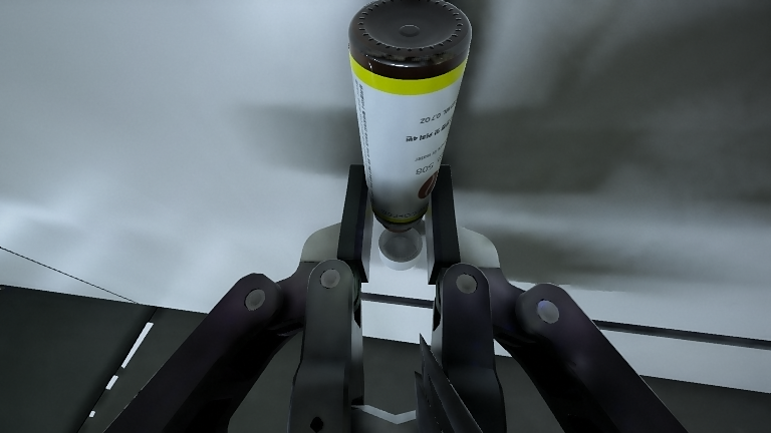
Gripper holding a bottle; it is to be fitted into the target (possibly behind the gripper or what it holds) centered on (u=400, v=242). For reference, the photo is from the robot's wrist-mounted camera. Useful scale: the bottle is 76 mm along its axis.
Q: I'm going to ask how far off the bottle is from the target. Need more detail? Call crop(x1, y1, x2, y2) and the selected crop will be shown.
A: crop(300, 60, 520, 280)
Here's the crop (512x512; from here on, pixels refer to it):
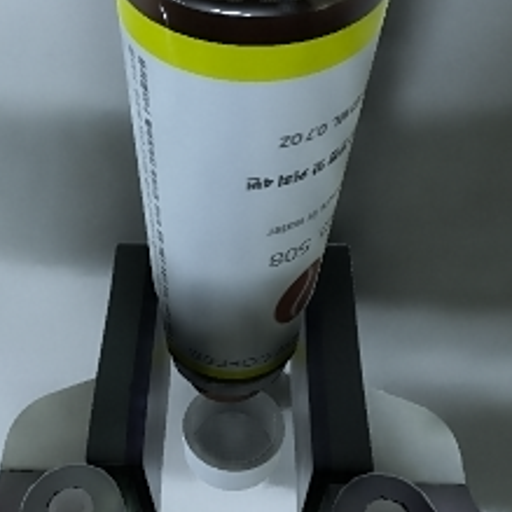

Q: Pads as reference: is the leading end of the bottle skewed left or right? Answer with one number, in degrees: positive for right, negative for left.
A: -1

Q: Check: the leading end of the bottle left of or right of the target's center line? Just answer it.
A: Left

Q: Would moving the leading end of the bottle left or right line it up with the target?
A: Right

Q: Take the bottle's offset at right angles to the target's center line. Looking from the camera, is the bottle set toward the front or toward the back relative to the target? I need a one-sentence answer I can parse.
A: It is set toward the back.

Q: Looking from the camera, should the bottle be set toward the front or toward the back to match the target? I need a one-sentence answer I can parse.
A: It should be set toward the front.

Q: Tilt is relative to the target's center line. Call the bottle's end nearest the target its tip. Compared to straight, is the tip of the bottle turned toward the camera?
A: No

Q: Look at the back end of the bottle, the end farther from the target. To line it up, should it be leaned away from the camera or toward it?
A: Away
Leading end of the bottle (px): (228, 364)
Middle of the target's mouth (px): (233, 425)
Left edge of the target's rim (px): (191, 422)
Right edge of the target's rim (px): (276, 428)
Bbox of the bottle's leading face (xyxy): [185, 327, 271, 403]
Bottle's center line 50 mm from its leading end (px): (240, 161)
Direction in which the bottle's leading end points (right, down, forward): [0.01, 0.48, 0.88]
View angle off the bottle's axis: 29°
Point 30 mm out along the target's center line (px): (240, 335)
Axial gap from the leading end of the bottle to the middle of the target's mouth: 18.2 mm
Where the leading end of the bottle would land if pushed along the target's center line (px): (225, 415)
